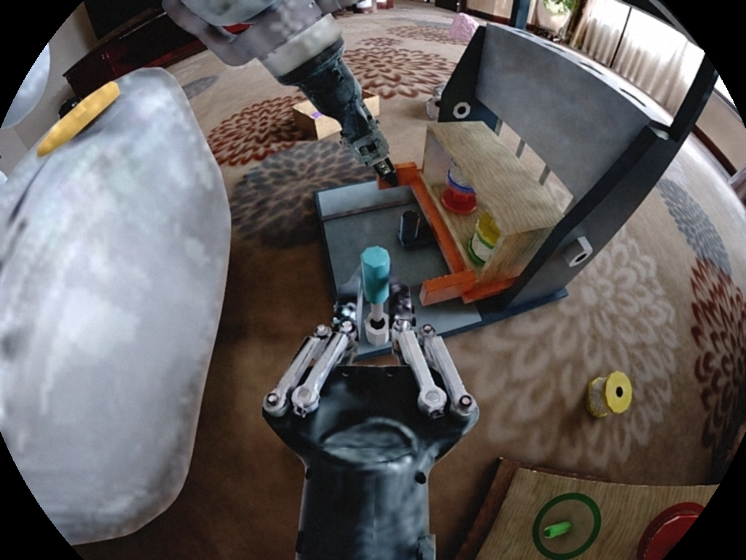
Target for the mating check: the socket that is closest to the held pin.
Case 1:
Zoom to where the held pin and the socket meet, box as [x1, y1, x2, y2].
[310, 260, 410, 360]
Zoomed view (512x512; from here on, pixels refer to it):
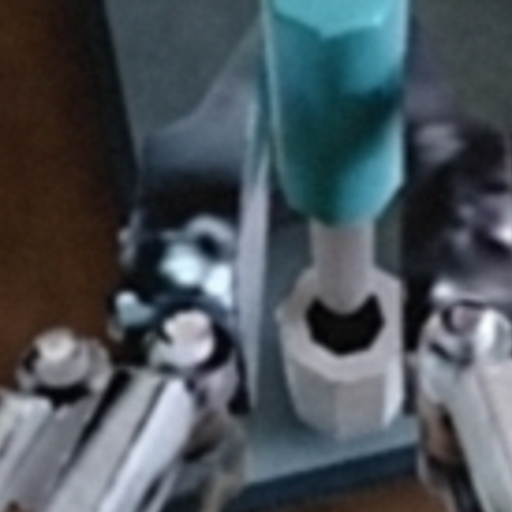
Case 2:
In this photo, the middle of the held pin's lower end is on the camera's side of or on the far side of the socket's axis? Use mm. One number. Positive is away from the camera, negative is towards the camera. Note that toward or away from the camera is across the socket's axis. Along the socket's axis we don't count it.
+2.6
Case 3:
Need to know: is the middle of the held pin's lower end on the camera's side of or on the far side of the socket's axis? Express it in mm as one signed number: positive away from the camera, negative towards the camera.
+2.6
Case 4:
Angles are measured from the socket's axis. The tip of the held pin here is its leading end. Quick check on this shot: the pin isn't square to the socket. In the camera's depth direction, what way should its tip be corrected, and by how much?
Away from the camera, 6.1°
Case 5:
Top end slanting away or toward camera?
away
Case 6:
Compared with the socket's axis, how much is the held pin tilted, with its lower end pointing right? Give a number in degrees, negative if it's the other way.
0.0
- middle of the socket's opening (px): x=345, y=319
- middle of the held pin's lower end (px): x=344, y=302
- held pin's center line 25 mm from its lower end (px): x=341, y=229
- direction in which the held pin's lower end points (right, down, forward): [0.03, 0.58, 0.81]
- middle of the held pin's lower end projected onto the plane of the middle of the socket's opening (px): x=344, y=305
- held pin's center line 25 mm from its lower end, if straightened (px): x=342, y=244
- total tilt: 6.1°
